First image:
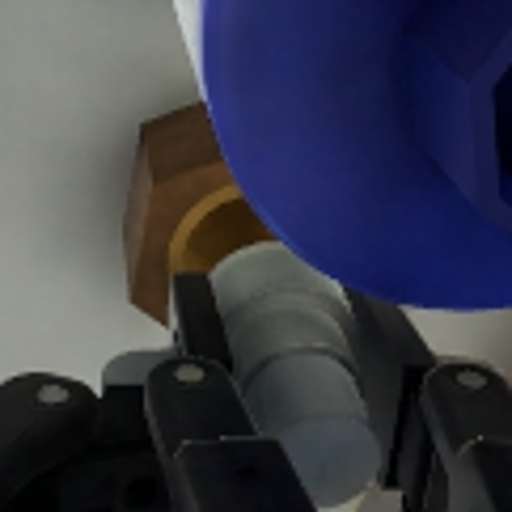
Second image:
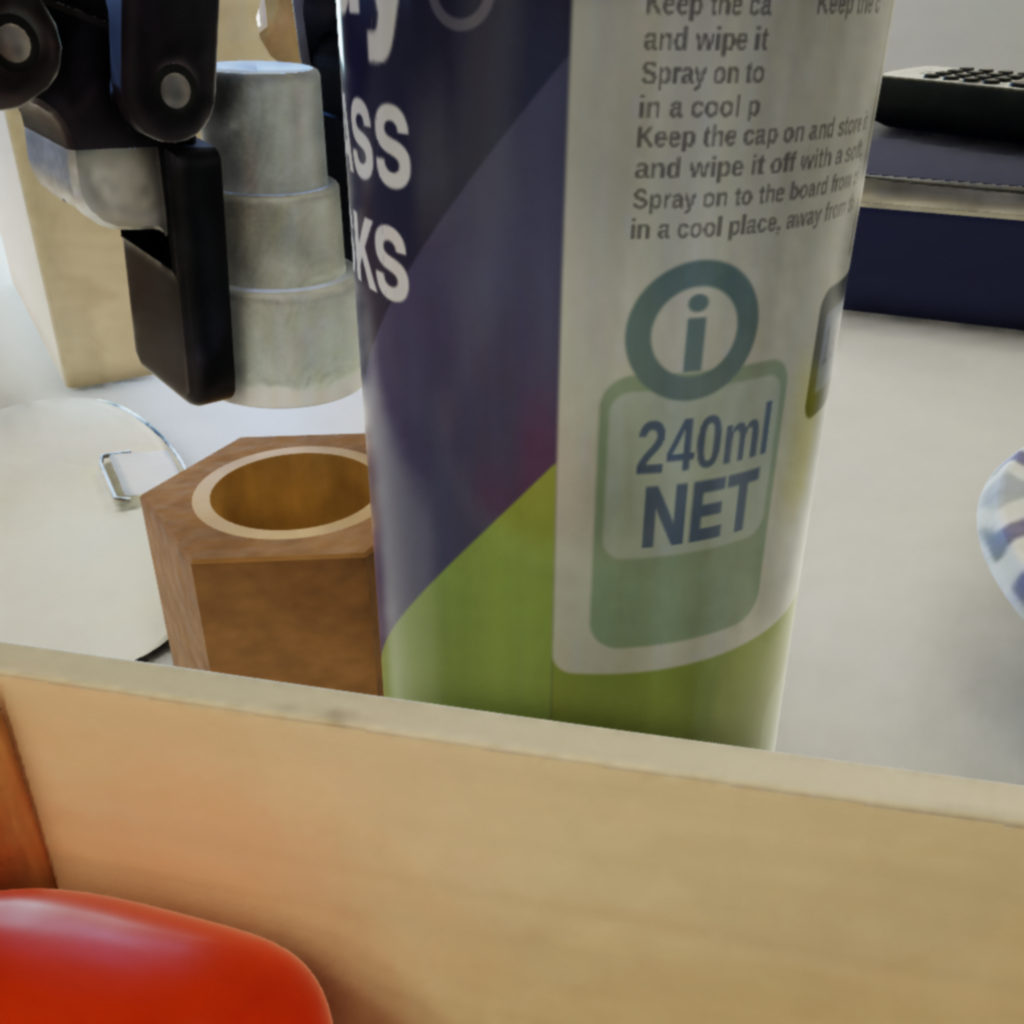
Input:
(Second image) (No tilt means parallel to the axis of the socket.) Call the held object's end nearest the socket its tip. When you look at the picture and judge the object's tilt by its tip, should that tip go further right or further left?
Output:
The tip should go further right.
